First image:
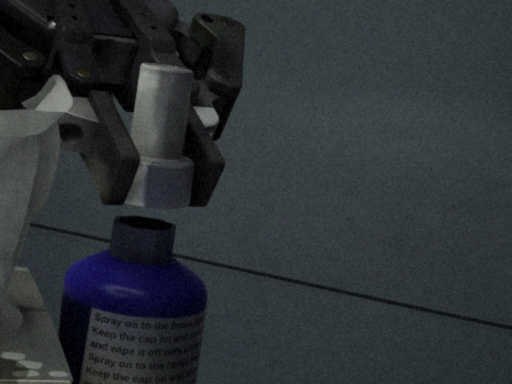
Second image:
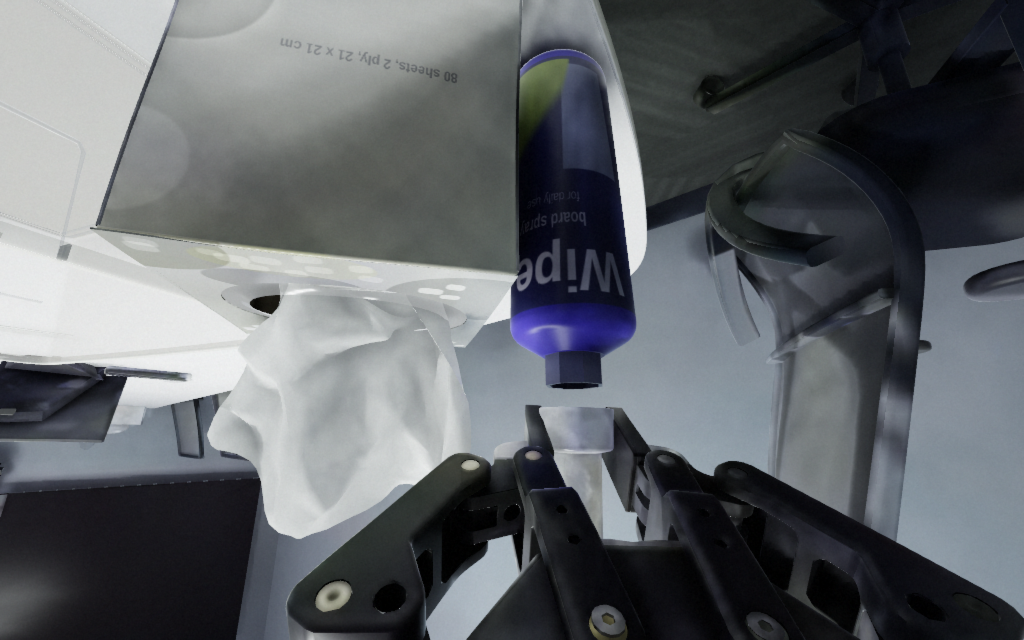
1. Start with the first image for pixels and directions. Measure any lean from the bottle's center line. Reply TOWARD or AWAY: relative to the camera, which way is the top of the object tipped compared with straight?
TOWARD
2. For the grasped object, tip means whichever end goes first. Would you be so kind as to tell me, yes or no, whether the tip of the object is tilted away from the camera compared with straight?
Yes
